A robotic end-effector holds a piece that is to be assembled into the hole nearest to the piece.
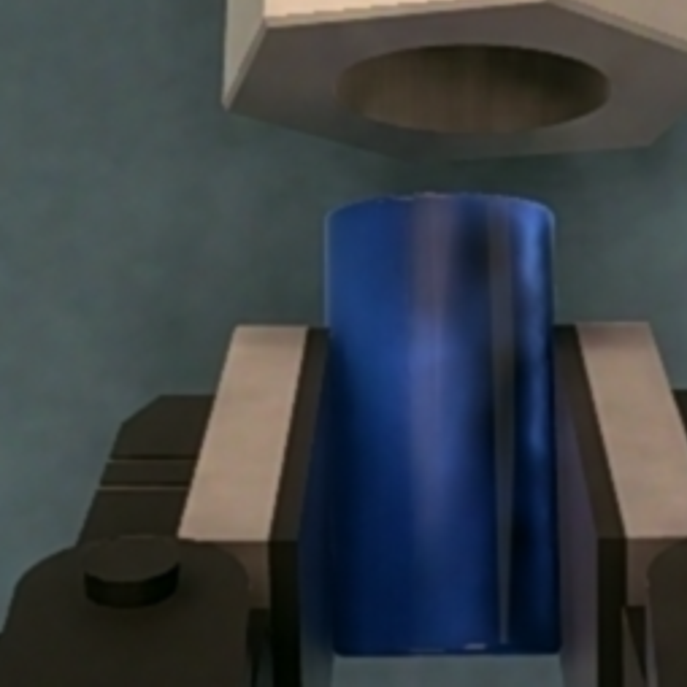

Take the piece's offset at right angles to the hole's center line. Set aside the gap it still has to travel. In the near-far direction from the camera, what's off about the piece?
It's too far from the camera.
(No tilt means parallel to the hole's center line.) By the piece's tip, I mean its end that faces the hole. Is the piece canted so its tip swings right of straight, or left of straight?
Left
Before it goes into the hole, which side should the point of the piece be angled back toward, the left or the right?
It should be angled back toward the right.
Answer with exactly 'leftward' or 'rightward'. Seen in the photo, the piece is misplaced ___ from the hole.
leftward
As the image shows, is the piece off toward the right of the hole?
No
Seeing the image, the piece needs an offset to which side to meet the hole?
The right
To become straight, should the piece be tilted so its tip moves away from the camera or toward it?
It should be tilted so its tip moves away from the camera.
